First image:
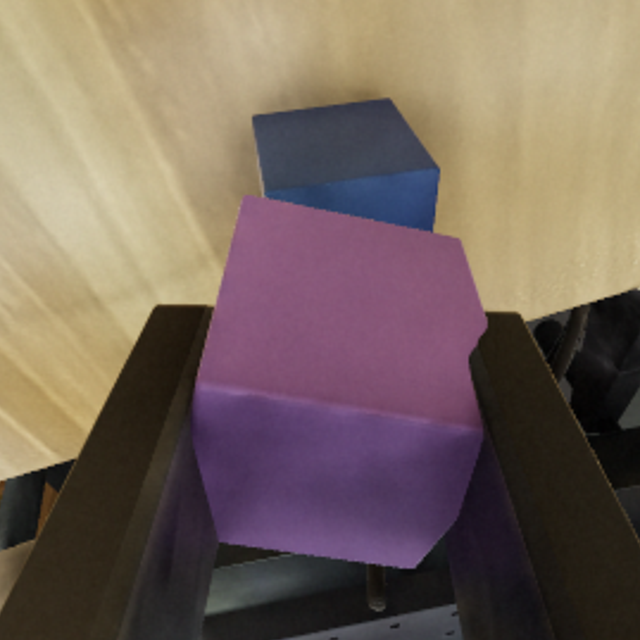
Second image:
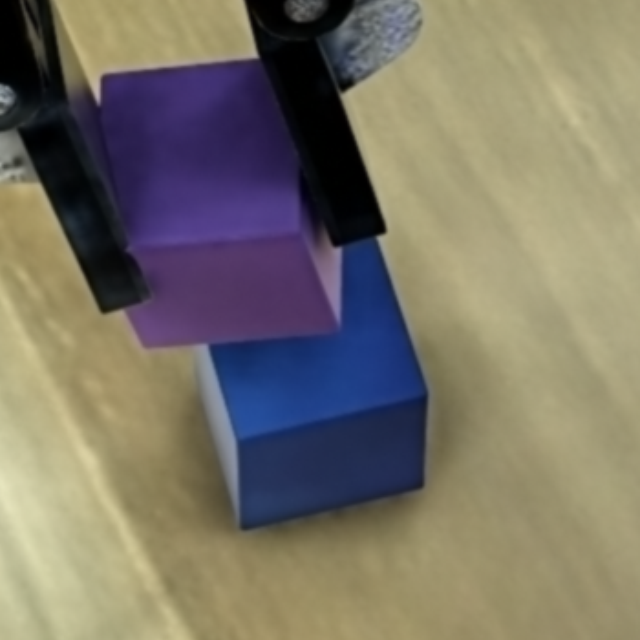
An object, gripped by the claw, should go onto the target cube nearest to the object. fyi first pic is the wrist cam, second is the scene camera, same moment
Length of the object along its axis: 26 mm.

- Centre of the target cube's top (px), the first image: (355, 249)
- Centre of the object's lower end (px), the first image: (327, 293)
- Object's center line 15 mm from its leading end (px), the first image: (326, 394)
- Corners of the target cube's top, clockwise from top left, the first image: (263, 191), (443, 166), (428, 295), (280, 319)
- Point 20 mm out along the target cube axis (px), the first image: (392, 349)
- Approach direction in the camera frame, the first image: [-0.16, -0.60, 0.78]
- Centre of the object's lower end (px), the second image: (243, 254)
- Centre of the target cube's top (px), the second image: (307, 334)
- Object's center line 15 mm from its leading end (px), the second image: (217, 194)
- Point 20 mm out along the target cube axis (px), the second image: (306, 253)
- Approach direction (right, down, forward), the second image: [0.04, 0.53, 0.85]
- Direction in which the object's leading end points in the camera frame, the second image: [0.24, 0.50, 0.84]
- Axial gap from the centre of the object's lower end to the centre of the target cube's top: 14.0 mm
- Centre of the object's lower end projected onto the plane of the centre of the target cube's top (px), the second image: (245, 311)
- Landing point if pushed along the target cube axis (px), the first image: (309, 227)
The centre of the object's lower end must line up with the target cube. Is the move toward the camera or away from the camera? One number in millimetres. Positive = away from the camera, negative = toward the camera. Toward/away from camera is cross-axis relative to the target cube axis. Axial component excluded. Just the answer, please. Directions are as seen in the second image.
-3.7
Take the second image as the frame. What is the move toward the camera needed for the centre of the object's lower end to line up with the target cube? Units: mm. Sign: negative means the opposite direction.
3.7
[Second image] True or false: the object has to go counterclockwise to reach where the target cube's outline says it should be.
True.
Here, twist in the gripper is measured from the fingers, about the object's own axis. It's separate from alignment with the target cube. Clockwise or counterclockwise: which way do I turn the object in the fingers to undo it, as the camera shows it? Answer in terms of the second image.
counterclockwise
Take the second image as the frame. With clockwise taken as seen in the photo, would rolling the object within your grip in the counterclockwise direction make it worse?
No
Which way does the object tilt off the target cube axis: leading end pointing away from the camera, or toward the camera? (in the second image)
Away
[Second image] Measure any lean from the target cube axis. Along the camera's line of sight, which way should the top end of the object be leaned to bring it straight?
Away from the camera
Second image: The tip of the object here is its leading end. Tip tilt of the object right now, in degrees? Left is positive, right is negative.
-11°
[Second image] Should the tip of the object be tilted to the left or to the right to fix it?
The tip should be tilted to the left.
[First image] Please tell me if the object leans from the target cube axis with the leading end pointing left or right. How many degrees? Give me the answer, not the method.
11 deg right
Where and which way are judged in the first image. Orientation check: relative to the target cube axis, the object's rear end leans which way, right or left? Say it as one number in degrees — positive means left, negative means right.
11
